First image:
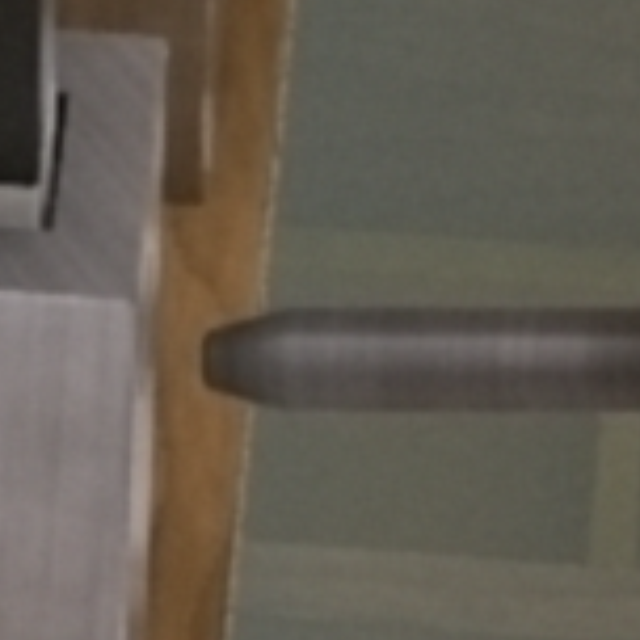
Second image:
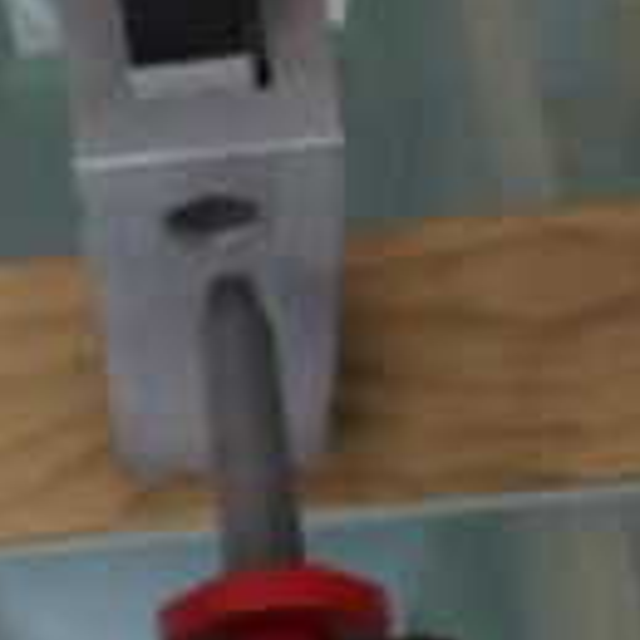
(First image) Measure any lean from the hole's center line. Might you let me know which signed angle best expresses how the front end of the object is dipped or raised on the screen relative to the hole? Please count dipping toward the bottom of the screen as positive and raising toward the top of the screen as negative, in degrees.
+4°

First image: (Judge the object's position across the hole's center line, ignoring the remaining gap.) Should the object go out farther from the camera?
No

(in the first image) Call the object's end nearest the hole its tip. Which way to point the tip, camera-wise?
Toward the camera.

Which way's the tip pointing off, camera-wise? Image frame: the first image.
Away from the camera.

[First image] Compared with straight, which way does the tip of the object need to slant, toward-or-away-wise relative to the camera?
Toward the camera

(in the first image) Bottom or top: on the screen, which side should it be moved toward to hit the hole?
top

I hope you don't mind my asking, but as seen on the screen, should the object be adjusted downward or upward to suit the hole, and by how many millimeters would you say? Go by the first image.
Upward, 2.1 mm

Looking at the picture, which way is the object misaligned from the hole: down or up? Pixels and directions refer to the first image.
Down
